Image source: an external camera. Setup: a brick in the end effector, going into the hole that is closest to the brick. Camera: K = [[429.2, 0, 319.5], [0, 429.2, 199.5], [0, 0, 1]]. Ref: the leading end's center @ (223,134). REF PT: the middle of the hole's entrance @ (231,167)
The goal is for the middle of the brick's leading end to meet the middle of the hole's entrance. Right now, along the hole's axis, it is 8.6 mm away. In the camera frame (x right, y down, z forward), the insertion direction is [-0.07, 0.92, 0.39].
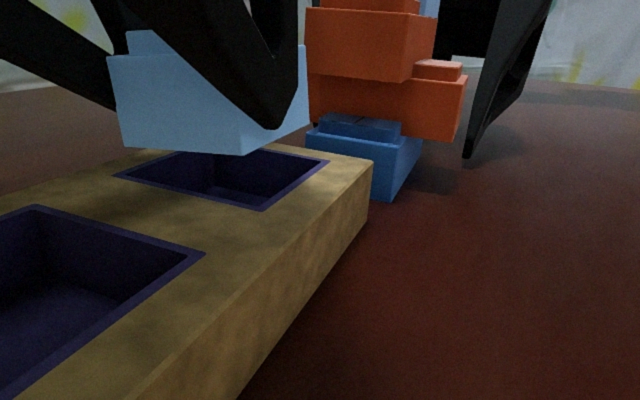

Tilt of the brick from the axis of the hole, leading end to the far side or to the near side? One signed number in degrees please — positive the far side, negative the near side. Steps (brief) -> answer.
If it were straight, the brick would be seen about 75° from end-on
It's seen about 78° from end-on
Its back end leans 78 - 75 = 3° to the far side, so its leading end points to the near side
Answer: -3
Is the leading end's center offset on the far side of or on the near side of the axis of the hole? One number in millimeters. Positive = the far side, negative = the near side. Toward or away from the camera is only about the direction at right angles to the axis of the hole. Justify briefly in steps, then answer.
Leading end at (223,134), hole at (231,167)
Gap along the axis ≈ 8.6 mm
Pushed straight in, it lands at (224,168)
Its miss has a component of 0.6 px to the near side
Scale that way ≈ 1.32 px/mm
Offset = 0.6 / 1.32 = 0.5 mm
Answer: -0.5
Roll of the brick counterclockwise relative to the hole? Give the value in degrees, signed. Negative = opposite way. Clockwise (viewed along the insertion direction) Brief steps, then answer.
Across its leading end, its midline runs from (171,131) to (281,137)
Matched to the hole, that would run from (170,131) to (282,137)
So it's rolled about 1° clockwise
Answer: -1
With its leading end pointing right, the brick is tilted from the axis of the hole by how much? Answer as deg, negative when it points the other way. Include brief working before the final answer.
Leading end at (223,134)
10 mm back along its center line: (217,91)
If it were straight, that would be at (222,92)
The difference has a component of 4.6 px left
At about 4.42 px/mm, that's 4.6 / 4.42 = 1.0 mm
Its back end leans asin(1.0 / 10) = 6° that way, so its leading end points right
Answer: 6
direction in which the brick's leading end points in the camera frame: [0.04, 0.93, 0.37]
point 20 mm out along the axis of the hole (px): (230,85)
